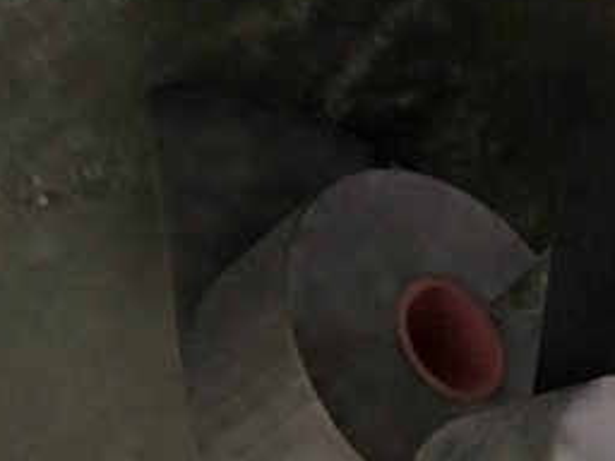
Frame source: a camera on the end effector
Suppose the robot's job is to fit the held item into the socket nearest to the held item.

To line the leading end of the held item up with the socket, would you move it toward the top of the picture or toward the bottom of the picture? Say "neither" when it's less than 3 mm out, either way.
neither
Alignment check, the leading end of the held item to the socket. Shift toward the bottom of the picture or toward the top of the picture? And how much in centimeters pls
0.0 cm
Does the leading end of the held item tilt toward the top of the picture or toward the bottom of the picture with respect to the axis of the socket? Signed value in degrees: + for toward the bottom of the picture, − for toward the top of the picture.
-8
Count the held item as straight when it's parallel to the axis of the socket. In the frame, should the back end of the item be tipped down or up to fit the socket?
up
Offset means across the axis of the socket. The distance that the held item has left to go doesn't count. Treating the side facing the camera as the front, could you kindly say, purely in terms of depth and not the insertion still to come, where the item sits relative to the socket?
In front of it
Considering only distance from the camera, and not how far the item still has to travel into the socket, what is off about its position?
It is too close to the camera
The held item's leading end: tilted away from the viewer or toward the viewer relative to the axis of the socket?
away
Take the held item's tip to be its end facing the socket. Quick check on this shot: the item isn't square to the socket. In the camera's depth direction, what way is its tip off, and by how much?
Away from the camera, 10°
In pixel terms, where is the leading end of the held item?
(492, 309)
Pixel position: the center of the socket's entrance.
(451, 338)
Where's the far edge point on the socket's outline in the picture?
(481, 316)
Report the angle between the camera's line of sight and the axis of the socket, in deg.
50°
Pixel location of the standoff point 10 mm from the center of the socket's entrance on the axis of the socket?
(518, 289)
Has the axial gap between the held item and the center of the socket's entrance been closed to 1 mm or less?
no
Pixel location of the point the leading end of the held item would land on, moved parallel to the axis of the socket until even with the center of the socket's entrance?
(442, 347)
